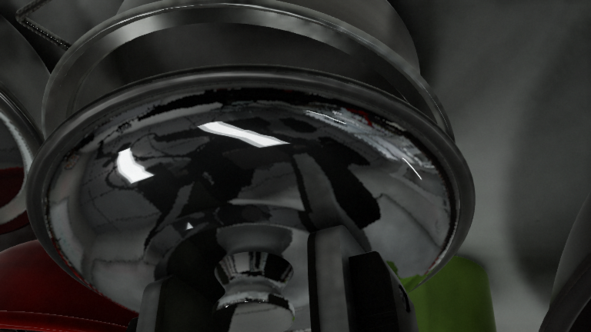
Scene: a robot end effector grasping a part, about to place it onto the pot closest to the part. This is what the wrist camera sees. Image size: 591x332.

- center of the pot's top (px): (248, 171)
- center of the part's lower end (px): (255, 225)
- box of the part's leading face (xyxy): [28, 60, 472, 321]
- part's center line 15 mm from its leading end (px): (253, 286)
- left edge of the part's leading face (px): (30, 210)
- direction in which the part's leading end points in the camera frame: [-0.02, -0.77, 0.64]
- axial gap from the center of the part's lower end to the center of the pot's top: 20.5 mm
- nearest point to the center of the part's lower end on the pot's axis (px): (235, 239)
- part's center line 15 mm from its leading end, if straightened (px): (245, 285)
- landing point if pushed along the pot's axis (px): (266, 156)

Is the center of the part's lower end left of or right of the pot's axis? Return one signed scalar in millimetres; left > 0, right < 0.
-3.7

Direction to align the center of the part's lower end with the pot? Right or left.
left

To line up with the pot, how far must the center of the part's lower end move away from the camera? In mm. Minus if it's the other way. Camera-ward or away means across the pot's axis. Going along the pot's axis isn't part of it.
6.7

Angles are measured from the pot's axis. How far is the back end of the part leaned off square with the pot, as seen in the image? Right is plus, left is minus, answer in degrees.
6°

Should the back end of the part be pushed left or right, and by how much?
Left, 6°
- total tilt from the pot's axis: 6°
